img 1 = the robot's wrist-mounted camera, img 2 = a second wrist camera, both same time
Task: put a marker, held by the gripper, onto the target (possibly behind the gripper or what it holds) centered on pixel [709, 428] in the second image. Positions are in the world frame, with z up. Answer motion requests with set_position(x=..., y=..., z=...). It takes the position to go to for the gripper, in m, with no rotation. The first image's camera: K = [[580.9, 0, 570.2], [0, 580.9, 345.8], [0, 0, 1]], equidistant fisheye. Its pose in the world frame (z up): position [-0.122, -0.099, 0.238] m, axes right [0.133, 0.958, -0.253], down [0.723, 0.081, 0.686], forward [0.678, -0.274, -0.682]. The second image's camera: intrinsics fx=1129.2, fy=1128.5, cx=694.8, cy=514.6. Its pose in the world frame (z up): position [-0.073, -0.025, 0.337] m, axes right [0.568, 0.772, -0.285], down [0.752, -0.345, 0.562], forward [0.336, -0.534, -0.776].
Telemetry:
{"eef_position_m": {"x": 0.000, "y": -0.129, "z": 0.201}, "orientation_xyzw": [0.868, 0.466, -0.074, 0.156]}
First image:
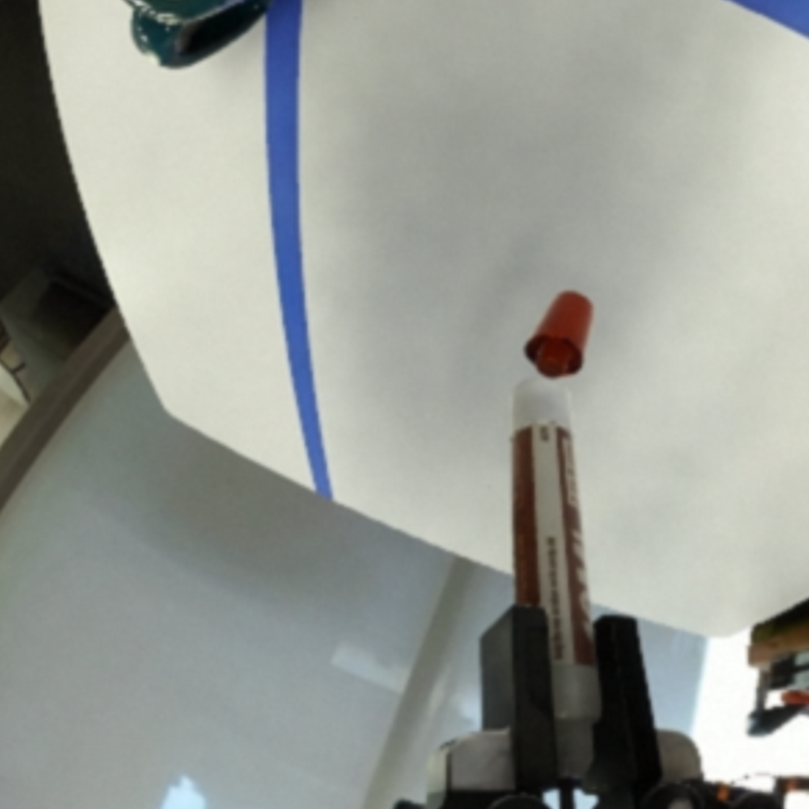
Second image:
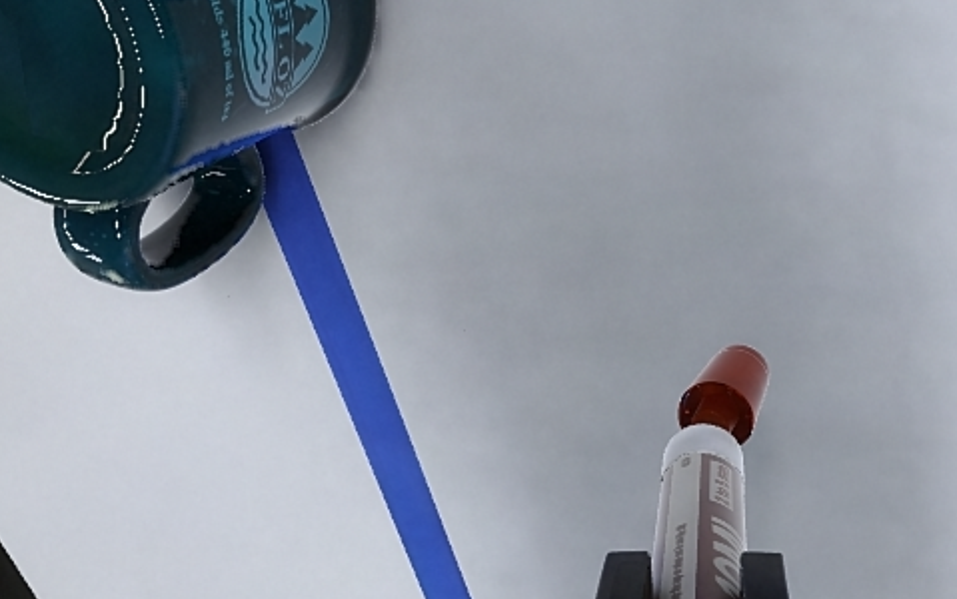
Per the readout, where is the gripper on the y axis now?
-0.129
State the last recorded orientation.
[0.868, 0.466, -0.074, 0.156]
